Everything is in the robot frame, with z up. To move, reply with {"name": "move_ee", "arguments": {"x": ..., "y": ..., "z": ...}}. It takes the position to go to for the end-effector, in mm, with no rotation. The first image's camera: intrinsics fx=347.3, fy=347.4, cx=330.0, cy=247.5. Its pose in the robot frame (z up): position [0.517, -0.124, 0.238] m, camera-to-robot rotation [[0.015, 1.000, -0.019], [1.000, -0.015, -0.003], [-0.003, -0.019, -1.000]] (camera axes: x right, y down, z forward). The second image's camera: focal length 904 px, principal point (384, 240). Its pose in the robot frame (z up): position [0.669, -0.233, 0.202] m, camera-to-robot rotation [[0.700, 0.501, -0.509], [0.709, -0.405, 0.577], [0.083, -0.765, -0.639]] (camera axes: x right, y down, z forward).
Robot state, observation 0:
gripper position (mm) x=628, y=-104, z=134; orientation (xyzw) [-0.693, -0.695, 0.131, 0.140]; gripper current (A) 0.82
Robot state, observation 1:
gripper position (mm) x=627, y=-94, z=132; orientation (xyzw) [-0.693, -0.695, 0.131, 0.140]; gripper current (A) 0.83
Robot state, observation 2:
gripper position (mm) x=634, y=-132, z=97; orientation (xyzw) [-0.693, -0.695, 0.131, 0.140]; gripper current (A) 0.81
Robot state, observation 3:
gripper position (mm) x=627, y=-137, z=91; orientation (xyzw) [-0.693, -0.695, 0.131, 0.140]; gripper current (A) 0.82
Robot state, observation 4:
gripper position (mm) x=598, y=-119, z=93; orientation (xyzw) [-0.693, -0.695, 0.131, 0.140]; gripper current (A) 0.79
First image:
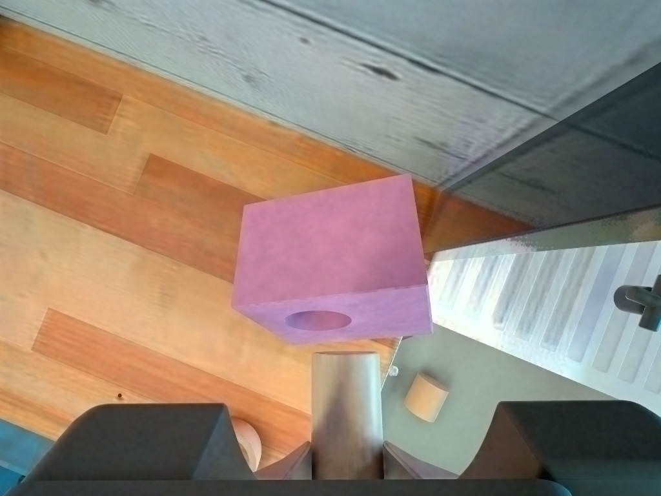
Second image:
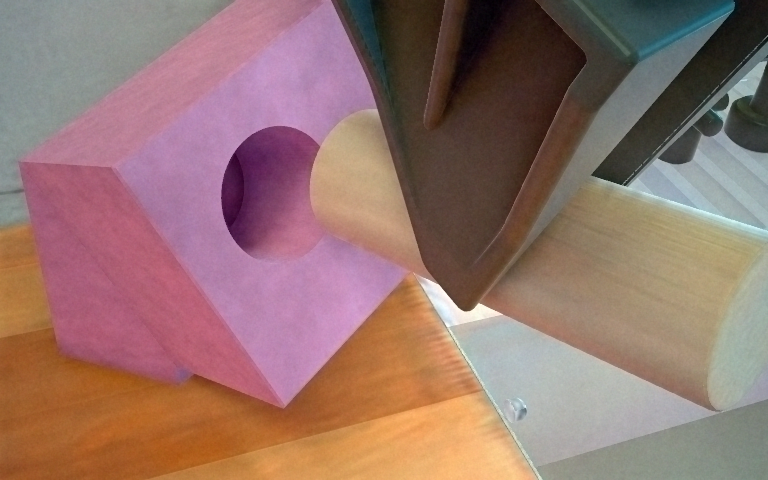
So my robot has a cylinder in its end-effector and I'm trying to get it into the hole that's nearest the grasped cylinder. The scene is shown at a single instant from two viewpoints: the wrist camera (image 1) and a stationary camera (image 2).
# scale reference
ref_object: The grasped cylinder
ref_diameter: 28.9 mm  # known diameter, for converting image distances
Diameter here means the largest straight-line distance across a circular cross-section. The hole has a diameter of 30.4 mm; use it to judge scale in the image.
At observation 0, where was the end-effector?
x=628, y=-104, z=134
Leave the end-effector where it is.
{"name": "move_ee", "arguments": {"x": 598, "y": -119, "z": 93}}
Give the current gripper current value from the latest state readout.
0.79 A
